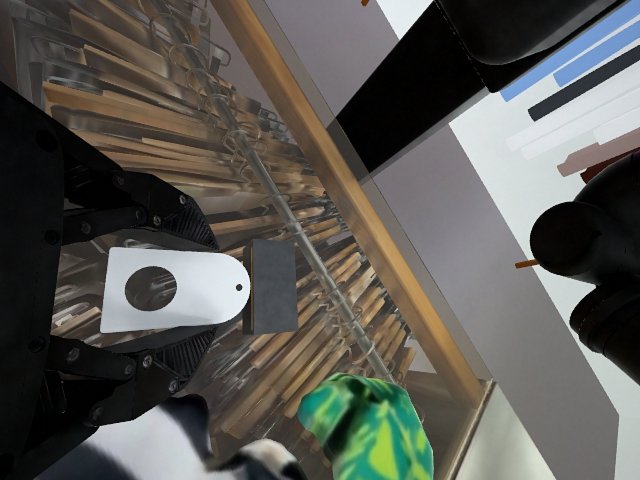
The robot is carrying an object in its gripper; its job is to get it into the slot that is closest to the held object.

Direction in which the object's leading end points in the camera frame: [0.82, 0.09, 0.56]
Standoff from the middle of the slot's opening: 2.4 mm

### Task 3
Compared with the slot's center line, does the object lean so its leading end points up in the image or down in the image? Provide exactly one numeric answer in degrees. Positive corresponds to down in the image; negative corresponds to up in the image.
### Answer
-0.4

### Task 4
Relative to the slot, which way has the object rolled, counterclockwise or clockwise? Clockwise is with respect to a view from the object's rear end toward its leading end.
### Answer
Clockwise

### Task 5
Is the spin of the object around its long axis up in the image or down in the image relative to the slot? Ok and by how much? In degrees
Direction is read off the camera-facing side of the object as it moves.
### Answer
7.4 degrees down

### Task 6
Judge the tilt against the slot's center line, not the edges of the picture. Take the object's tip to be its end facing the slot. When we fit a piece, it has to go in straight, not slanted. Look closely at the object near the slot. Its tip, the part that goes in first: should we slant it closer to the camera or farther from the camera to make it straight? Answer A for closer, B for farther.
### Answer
A
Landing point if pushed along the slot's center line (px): [253, 287]
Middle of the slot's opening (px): [251, 287]
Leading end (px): [250, 287]

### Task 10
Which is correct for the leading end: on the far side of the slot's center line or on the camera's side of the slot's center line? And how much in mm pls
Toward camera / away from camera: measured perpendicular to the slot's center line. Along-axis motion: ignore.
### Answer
Hard to tell from this view: probably between 6.0 mm to the camera's side and 6.0 mm to the far side. A closer look or another angle would help.
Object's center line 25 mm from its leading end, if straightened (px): [215, 287]
